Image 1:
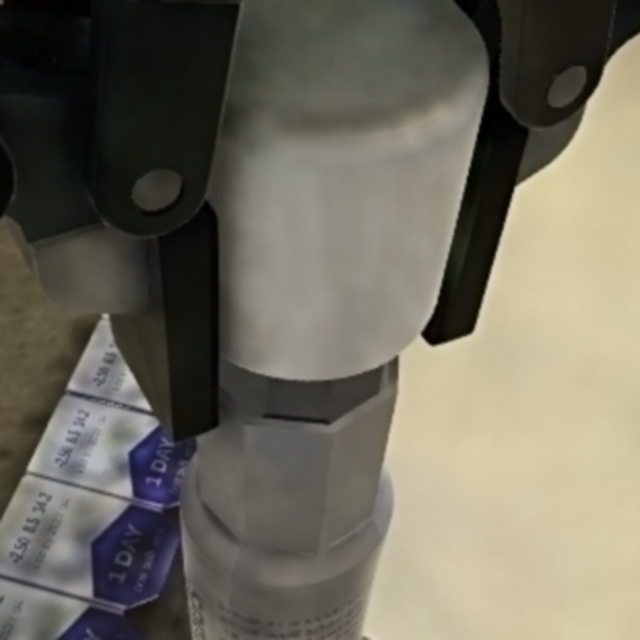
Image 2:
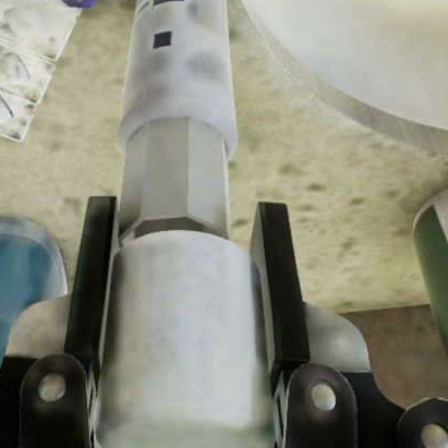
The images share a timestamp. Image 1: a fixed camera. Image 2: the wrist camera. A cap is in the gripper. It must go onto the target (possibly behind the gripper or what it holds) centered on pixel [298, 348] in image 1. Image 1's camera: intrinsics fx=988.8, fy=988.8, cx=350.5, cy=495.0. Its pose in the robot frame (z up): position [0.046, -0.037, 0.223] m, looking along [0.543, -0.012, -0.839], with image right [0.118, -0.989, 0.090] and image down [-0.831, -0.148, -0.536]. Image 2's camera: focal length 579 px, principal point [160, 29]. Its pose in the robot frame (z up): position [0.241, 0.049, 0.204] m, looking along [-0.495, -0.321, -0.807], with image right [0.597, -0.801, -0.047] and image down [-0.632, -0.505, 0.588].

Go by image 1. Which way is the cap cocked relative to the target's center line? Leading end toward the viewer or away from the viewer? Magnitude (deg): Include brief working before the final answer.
If it were straight, the cap would be seen about 44° from end-on
It's seen about 44° from end-on
Its rear end leans 44 - 44 = 0°
Answer: 0°

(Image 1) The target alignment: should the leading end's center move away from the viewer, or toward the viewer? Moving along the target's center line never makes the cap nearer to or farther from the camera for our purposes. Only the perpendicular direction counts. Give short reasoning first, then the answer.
Image 1: leading end at [304, 286], target at [298, 348]
Image 2: leading end at [184, 269], target at [174, 249]
Let g be the gap along the axis, d the offset away from image 1's camera, and s the offset to the right in image 1
s ≈ 0.3 mm
In image 1 it looks 8.2 mm out along the axis: 0.66 g + 0.76 d = 8.2
In image 2 it looks 4.4 mm out along the axis: 0.84 g - 0.47 d + 0.28 s = 4.4
Solving: g = 7.5 mm, d = 4.3 mm
Answer: Toward
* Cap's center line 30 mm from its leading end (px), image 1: [319, 93]
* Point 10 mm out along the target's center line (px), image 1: [302, 297]
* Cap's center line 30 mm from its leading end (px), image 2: [181, 410]
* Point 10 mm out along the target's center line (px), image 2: [173, 286]
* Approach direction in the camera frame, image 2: [0.05, -0.59, 0.81]
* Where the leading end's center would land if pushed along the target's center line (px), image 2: [184, 241]
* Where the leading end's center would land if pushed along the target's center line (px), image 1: [302, 325]

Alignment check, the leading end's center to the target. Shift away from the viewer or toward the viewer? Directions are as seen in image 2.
Away
